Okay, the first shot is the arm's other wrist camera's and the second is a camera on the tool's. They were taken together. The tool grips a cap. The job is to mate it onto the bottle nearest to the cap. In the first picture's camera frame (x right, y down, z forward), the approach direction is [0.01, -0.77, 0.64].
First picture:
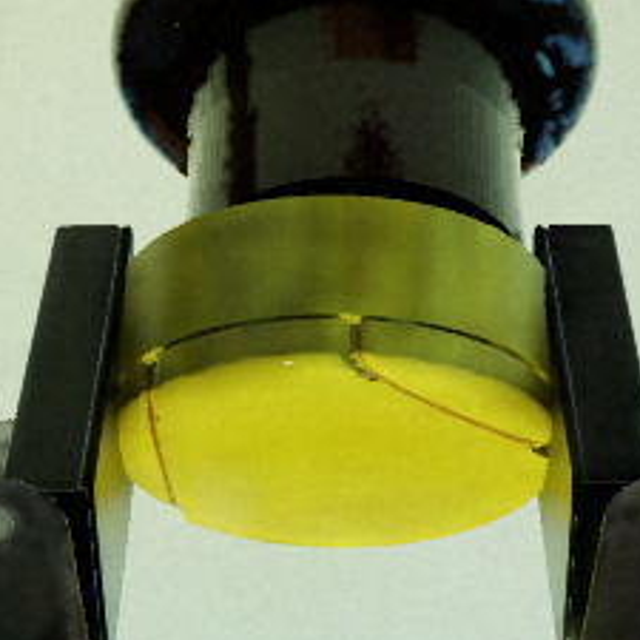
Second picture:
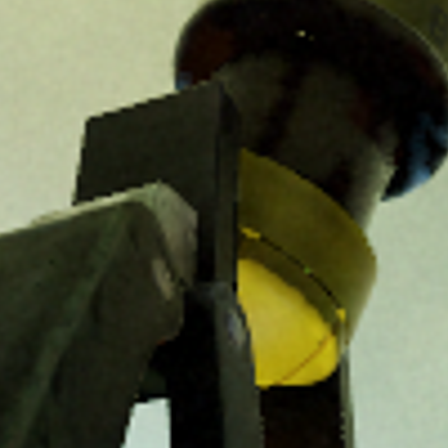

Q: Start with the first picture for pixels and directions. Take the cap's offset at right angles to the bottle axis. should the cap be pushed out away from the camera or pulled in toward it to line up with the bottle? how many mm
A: pushed out away from the camera, 1.1 mm
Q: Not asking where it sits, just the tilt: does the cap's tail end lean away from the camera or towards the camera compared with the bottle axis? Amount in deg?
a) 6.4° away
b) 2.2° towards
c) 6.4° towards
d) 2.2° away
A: a
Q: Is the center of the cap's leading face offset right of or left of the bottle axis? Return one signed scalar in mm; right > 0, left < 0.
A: -1.7
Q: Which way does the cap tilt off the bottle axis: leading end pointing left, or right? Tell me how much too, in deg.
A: 0.0°
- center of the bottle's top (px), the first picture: [354, 278]
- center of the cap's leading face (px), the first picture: [336, 300]
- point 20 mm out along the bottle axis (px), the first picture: [353, 471]
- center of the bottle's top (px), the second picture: [259, 220]
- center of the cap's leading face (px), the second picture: [254, 229]
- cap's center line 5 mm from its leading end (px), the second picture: [240, 255]
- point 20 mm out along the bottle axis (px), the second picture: [212, 326]
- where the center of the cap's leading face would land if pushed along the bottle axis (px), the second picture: [261, 213]
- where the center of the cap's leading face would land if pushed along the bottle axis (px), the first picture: [336, 271]
